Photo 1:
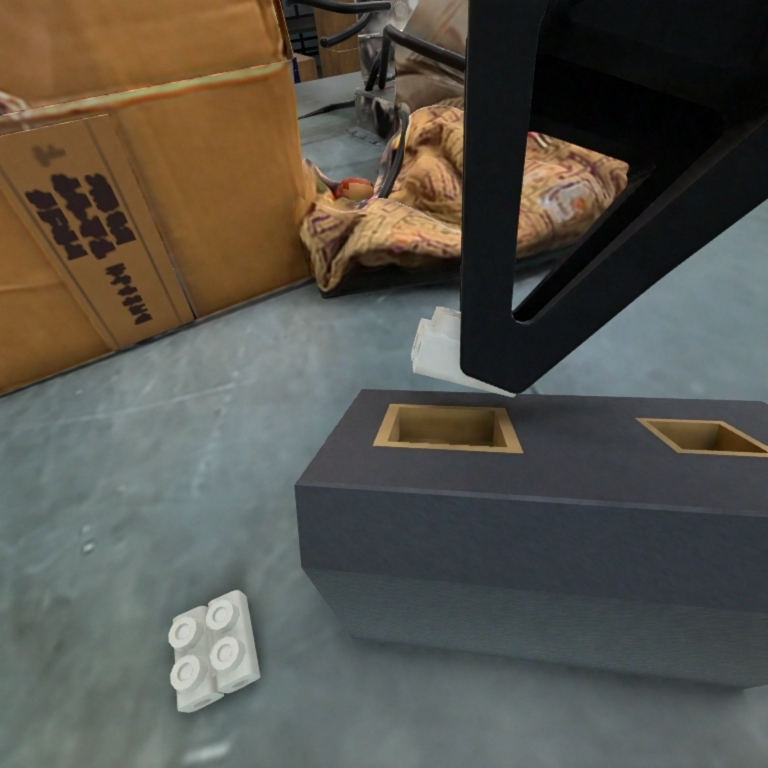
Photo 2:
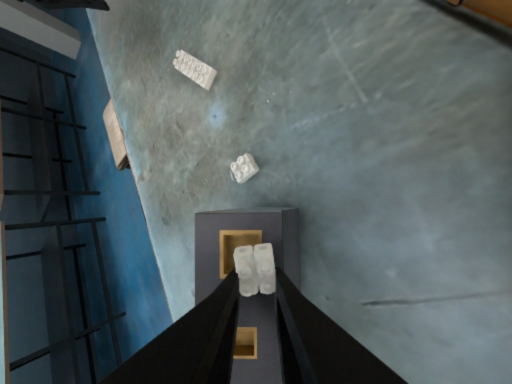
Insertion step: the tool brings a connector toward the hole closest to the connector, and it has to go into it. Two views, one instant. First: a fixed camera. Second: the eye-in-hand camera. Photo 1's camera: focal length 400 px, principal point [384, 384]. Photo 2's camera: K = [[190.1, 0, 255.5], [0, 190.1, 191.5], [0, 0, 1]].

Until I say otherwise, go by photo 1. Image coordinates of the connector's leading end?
[457, 374]
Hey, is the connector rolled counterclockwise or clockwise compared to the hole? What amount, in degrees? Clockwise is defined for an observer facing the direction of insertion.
counterclockwise, 7 deg
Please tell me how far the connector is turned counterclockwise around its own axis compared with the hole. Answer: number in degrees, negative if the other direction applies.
+7
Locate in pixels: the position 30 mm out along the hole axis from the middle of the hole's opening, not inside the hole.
[450, 293]
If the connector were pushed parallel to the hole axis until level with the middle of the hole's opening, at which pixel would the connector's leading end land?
[456, 410]
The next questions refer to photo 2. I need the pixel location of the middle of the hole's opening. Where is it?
[240, 254]
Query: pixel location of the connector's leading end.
[256, 263]
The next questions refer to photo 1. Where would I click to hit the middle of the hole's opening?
[446, 424]
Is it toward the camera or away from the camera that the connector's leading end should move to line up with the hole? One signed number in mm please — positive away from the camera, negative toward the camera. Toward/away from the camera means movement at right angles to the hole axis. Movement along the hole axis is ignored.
-10
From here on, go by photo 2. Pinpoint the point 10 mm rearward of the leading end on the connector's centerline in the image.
[255, 274]
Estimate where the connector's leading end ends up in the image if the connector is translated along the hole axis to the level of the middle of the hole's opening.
[256, 258]
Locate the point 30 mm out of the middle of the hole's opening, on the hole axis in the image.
[233, 272]
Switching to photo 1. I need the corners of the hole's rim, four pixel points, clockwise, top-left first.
[399, 407], [495, 410], [507, 447], [387, 441]
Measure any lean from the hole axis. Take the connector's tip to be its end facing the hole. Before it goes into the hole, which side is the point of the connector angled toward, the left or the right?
It's angled toward the left.
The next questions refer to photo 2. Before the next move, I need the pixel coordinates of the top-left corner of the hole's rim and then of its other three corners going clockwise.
[223, 234], [257, 234], [258, 274], [223, 274]
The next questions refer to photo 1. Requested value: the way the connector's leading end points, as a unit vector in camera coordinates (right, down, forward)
[-0.24, 0.92, 0.30]
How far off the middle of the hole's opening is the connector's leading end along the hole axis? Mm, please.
9 mm
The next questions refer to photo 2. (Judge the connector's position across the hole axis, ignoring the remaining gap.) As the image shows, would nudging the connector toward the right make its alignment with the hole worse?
Yes
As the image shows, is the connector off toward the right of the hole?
Yes
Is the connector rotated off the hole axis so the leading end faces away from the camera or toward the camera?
toward
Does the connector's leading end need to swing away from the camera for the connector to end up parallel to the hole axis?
yes
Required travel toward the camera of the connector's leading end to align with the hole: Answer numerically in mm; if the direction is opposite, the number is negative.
0
